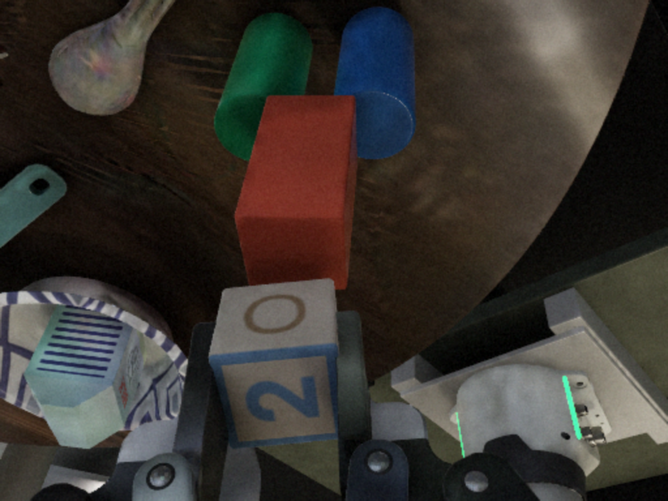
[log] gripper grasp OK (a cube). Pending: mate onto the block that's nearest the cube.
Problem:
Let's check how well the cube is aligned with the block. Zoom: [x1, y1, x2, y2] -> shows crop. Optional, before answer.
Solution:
[100, 111, 490, 501]
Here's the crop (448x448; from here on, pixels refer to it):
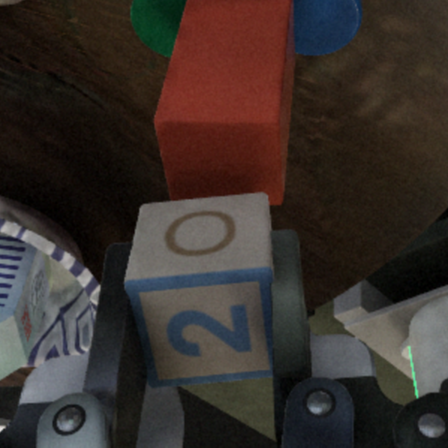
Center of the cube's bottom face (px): [211, 248]
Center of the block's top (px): [220, 166]
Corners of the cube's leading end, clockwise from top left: [139, 202], [267, 189], [278, 290], [160, 301]
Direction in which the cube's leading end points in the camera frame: [-0.04, -0.48, 0.88]
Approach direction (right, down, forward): [0.08, -0.72, 0.69]
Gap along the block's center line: 13 mm
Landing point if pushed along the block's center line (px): [218, 208]
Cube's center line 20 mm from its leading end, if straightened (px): [200, 318]
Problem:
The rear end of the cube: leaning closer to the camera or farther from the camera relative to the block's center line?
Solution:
Closer
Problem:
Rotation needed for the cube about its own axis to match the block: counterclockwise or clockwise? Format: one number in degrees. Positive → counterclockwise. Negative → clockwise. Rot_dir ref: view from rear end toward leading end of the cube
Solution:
-3
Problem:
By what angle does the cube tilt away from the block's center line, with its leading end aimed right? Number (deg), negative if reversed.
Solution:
-4
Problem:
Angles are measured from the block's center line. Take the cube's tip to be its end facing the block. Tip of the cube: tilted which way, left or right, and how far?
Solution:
4° to the left
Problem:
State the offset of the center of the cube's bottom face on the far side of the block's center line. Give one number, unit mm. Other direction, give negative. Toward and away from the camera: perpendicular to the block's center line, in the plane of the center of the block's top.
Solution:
16
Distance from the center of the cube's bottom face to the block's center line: 16 mm
